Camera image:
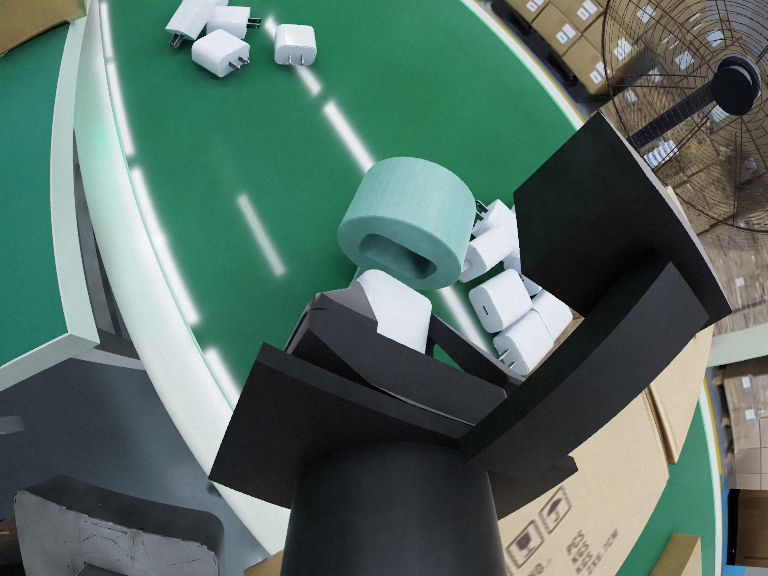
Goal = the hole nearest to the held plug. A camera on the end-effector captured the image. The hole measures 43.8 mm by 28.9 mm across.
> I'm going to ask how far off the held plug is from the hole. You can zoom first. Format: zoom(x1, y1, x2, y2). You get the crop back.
zoom(320, 200, 480, 360)
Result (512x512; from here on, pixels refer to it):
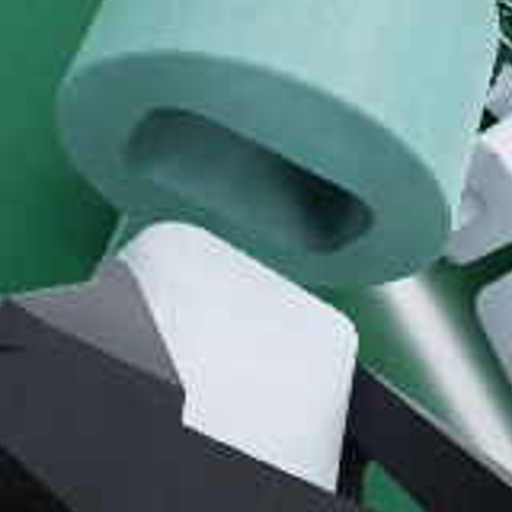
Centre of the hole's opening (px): (246, 186)
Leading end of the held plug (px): (229, 307)
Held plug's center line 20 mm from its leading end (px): (205, 406)
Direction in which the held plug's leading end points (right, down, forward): [0.20, -0.75, 0.63]
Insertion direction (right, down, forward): [0.32, -0.87, 0.38]
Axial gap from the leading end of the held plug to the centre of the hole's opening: 22 mm
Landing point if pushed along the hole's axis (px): (268, 199)
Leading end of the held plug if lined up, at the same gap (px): (206, 294)
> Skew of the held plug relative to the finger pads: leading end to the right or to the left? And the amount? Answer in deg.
0°
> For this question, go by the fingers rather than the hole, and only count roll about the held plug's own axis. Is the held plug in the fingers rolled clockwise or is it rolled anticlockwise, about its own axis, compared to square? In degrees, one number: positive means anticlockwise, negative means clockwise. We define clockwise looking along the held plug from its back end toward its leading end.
-5
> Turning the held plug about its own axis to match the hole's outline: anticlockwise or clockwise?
Anticlockwise
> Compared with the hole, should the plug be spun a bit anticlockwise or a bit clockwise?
anticlockwise
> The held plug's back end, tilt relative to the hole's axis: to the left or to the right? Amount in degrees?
Right, 5°
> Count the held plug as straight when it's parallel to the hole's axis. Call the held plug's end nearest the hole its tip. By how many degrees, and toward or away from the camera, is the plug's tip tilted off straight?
16 degrees, away from the camera.
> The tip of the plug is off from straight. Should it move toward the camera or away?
toward
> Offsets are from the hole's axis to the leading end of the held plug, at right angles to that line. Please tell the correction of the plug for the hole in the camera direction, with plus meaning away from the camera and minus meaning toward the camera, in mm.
-2 mm
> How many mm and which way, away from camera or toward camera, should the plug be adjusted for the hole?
2 mm toward the camera.
